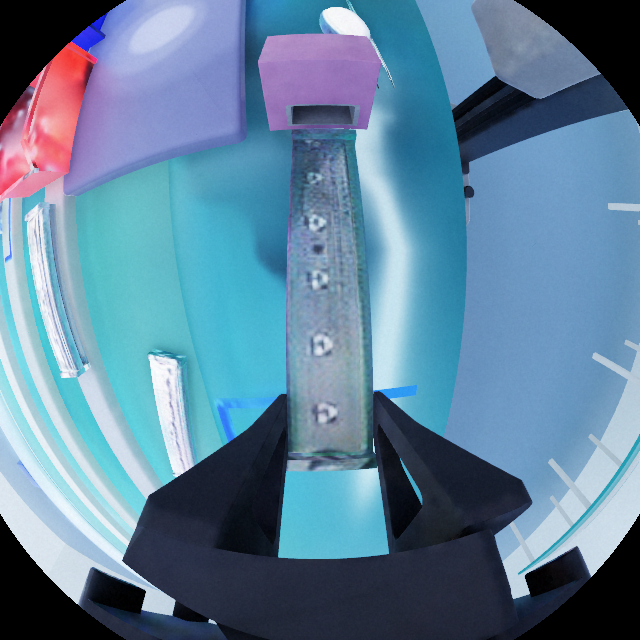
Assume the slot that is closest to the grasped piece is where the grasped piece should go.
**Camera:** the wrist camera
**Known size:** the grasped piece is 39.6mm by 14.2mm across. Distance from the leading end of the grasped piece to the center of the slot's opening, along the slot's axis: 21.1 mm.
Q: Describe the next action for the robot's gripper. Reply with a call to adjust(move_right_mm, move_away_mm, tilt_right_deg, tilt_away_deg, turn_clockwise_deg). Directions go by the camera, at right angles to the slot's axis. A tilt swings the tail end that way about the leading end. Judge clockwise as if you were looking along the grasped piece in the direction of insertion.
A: adjust(0.5, -2.8, 1, 0, 0)

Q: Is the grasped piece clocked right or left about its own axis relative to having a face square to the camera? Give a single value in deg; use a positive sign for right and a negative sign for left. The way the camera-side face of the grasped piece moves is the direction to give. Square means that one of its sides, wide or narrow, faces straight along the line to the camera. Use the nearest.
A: 3

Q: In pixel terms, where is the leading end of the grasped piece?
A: (323, 135)

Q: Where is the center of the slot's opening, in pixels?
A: (322, 114)

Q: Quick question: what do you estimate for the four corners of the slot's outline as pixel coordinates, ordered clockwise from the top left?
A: (290, 106), (355, 106), (352, 124), (292, 124)

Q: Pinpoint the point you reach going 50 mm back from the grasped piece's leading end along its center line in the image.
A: (325, 193)

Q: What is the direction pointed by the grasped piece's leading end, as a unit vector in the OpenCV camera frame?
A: [-0.01, -0.99, 0.16]

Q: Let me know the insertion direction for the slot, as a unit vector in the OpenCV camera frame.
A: [-0.04, -0.99, 0.16]

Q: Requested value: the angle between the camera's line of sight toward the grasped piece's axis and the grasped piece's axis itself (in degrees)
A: 40 degrees

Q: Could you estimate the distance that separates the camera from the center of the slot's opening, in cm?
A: 19.3 cm

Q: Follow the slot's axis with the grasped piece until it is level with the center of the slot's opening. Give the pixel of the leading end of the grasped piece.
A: (322, 117)

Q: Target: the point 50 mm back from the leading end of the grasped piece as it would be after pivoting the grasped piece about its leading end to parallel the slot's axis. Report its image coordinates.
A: (327, 194)
